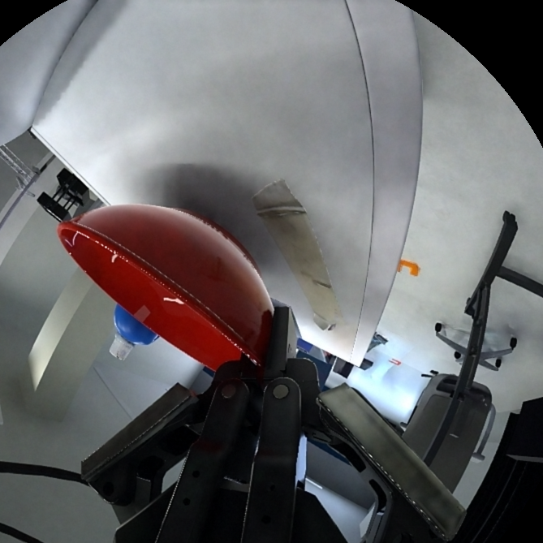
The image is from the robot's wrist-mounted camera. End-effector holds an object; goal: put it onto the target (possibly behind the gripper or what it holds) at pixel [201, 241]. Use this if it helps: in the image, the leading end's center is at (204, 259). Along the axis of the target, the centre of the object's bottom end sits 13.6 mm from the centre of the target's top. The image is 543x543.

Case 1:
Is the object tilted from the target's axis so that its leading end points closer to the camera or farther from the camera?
Farther

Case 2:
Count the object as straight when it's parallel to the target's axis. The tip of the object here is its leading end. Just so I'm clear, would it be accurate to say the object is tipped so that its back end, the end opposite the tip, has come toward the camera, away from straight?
Yes

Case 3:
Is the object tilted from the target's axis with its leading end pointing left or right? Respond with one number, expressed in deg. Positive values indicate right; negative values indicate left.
3

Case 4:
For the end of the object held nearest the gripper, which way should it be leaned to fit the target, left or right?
right

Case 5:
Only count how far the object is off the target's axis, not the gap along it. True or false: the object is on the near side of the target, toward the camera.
True
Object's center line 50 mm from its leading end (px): (159, 320)
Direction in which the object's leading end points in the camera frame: [0.52, -0.79, 0.32]
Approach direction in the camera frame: [0.53, -0.83, 0.16]
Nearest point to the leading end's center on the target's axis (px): (190, 255)
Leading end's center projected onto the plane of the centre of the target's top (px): (216, 244)
